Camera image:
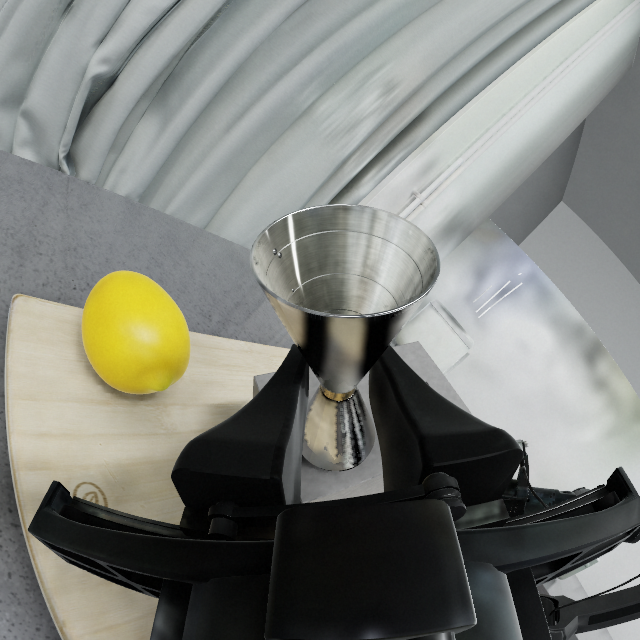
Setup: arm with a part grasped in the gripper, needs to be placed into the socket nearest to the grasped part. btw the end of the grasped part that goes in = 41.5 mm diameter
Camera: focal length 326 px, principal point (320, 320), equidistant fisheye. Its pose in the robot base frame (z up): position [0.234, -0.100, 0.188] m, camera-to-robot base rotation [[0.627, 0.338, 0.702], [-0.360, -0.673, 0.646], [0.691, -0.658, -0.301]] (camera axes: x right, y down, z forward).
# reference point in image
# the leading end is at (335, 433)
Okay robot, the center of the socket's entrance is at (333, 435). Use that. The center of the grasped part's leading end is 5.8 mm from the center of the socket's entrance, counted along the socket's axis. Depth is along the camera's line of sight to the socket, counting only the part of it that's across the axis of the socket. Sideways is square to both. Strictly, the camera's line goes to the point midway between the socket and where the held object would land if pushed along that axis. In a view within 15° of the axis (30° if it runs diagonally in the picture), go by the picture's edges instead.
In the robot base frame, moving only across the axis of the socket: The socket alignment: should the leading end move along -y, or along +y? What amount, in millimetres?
+y, 2 mm
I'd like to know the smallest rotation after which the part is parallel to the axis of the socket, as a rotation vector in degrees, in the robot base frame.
[-1, 13, -1]
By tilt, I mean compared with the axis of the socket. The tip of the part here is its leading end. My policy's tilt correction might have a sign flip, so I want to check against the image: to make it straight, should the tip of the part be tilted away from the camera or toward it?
The tip should be tilted toward the camera.
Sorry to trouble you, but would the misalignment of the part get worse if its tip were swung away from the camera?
Yes
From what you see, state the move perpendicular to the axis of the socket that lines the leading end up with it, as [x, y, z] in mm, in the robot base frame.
[0.9, 1.5, 0.7]
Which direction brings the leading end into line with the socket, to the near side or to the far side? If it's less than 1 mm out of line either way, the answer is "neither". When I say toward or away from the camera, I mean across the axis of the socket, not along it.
far side
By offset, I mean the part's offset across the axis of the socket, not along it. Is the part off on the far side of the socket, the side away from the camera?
No
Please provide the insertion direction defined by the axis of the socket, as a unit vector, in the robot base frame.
[0.60, 0.00, -0.80]
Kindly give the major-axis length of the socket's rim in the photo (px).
79 px
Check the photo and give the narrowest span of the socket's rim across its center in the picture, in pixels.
67 px
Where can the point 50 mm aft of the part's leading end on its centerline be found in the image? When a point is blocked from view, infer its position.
(338, 383)
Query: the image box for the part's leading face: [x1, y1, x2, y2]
[295, 398, 375, 470]
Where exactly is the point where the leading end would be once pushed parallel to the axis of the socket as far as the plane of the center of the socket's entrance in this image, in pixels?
(333, 438)
